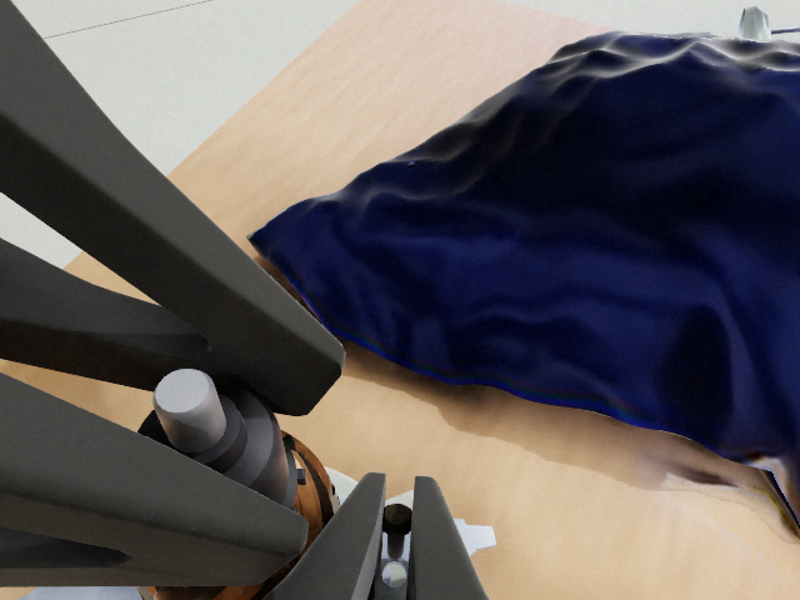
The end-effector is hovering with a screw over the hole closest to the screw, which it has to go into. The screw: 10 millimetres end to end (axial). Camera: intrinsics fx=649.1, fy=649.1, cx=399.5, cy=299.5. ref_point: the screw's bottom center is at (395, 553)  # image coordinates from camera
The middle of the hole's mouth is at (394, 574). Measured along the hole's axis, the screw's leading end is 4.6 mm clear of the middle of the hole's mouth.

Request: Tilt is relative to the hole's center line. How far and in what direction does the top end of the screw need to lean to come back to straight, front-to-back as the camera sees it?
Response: 16° toward the camera
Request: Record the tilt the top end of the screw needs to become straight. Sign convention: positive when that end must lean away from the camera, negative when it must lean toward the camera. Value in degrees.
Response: -16°
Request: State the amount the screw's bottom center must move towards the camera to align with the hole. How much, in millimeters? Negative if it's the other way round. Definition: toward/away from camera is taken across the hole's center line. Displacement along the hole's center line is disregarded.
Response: +2
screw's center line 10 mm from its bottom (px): (397, 513)
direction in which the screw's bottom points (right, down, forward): [-0.04, 0.83, 0.56]
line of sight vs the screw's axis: 35°
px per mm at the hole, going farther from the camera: 6.2
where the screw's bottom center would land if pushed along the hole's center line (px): (394, 562)
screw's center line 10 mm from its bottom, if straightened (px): (397, 530)
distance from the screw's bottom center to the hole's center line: 2 mm
